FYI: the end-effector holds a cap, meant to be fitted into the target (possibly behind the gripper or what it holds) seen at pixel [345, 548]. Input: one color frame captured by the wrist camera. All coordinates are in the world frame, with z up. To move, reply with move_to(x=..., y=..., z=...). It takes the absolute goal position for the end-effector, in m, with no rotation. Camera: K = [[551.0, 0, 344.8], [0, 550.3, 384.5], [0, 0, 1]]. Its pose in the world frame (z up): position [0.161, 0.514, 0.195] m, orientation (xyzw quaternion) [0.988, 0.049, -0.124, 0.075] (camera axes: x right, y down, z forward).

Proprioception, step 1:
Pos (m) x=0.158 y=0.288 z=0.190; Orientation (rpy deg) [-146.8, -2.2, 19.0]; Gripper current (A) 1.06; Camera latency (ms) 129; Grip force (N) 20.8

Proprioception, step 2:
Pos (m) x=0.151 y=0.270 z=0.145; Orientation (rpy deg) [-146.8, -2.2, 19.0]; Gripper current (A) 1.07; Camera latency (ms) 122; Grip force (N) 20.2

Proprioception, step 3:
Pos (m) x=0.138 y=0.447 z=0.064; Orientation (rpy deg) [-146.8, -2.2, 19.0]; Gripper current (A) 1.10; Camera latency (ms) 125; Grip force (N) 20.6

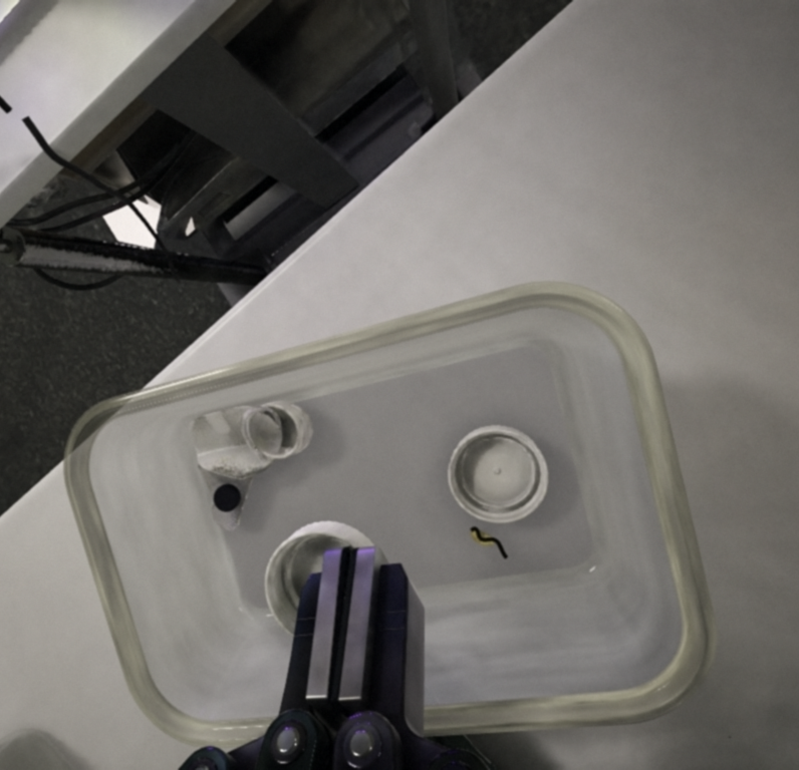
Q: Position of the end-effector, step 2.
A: x=0.151 y=0.270 z=0.145

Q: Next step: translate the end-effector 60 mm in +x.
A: move_to(x=0.198, y=0.447, z=0.064)

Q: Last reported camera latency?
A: 125 ms
